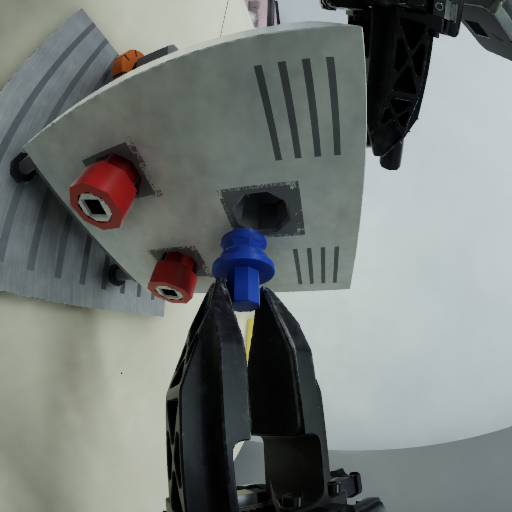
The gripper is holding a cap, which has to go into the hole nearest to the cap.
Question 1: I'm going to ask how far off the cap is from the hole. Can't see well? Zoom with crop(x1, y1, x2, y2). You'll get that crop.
crop(170, 140, 350, 320)
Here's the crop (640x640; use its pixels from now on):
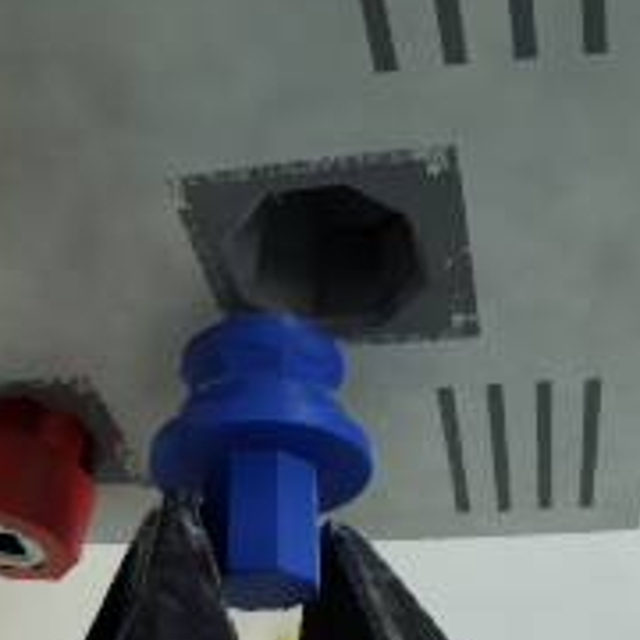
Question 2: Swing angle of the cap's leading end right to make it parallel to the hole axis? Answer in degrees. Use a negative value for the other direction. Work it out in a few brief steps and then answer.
Leading end at [261, 352]
20 mm back along its center line: [260, 517]
If it were straight, that would be at [235, 508]
The difference has a component of 25.9 px right
At about 10.17 px/mm, that's 25.9 / 10.17 = 2.5 mm
Its back end leans asin(2.5 / 20) = 7° that way, so its leading end points left
So: +7
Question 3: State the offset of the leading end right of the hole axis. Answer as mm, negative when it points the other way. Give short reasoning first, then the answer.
Leading end at [261, 352], hole at [326, 259]
Gap along the axis ≈ 4.4 mm
Pushed straight in, it lands at [266, 322]
Its miss has a component of 50.2 px left
Scale that way ≈ 9.19 px/mm
Offset = 50.2 / 9.19 = 5.5 mm
So: -5.5
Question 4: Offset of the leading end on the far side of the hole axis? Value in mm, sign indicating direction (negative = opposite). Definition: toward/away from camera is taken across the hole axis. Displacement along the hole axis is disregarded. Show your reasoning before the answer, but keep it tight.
Leading end at [261, 352], hole at [326, 259]
Gap along the axis ≈ 4.4 mm
Pushed straight in, it lands at [266, 322]
Its miss has a component of 70.4 px away from the camera
Scale that way ≈ 6.33 px/mm
Offset = 70.4 / 6.33 = 11.1 mm
So: +11.1
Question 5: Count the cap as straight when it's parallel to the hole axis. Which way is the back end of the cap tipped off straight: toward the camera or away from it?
The back end is tipped away from the camera.
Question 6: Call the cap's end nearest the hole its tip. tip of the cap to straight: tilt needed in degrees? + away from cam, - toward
+4°
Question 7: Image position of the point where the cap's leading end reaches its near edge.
[267, 304]
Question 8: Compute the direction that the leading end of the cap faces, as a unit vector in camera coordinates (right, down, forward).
[-0.02, -0.85, 0.52]
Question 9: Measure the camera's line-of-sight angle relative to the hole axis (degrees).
44
